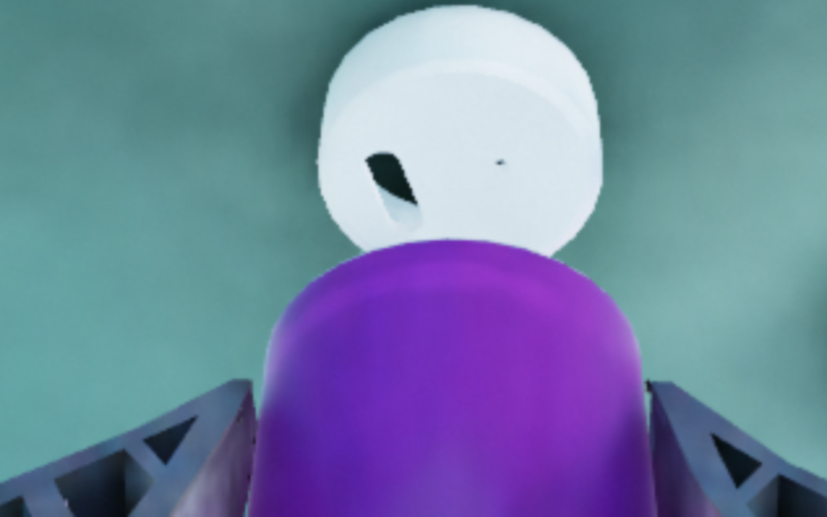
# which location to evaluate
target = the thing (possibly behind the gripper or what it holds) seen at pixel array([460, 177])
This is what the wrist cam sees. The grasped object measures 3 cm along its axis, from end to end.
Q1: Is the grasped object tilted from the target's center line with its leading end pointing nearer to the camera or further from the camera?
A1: Nearer
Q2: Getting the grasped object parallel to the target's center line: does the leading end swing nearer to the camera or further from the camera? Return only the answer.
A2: Further
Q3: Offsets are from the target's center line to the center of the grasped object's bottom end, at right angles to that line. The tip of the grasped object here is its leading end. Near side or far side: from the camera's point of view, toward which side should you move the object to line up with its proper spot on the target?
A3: Near side
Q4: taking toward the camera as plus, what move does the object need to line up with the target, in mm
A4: +4.1 mm
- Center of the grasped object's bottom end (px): [453, 367]
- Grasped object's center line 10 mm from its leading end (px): [452, 482]
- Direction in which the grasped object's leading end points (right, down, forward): [0.01, -0.61, 0.79]
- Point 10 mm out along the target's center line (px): [459, 260]
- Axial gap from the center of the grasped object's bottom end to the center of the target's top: 17.1 mm
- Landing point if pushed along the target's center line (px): [455, 217]
